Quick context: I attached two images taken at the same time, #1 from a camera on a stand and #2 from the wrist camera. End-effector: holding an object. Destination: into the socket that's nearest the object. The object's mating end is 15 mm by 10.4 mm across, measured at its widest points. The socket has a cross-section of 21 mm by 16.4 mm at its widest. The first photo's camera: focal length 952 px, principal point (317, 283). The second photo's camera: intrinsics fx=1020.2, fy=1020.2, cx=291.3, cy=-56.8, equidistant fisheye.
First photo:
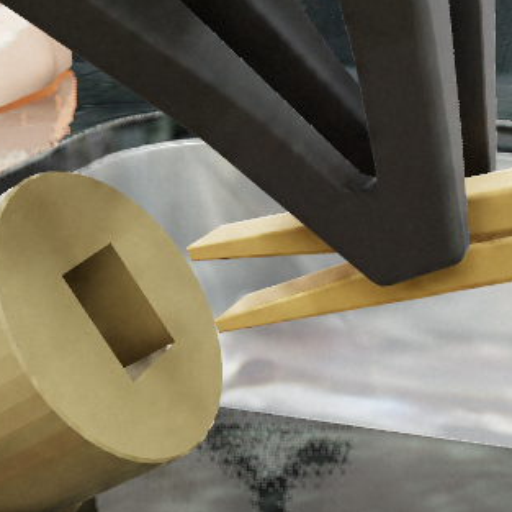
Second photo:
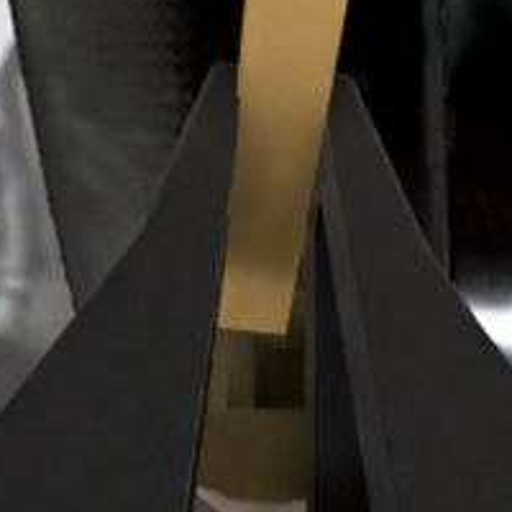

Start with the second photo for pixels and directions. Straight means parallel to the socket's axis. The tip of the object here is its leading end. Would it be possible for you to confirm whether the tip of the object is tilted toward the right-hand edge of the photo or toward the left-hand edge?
It is tilted toward the left-hand edge.
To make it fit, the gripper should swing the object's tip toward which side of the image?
Right
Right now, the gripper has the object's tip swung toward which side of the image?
Left
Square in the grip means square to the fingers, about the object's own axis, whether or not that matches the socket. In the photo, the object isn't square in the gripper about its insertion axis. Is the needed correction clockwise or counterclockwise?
Counterclockwise
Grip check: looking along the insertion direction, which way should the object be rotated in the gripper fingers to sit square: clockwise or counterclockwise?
Counterclockwise
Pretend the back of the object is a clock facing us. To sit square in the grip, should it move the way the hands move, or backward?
It should move backward, 3°.
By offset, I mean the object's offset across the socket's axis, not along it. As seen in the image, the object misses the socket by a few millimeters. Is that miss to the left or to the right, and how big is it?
To the left, 0.7 mm
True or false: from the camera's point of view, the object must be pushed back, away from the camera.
False
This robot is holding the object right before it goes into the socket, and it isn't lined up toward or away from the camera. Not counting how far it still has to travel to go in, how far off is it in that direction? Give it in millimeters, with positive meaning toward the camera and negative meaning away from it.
-4.1 mm
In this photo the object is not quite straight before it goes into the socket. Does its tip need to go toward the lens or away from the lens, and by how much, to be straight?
Away from the lens, 9°
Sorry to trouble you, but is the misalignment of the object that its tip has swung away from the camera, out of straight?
No
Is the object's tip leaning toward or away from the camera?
It's leaning toward the camera.
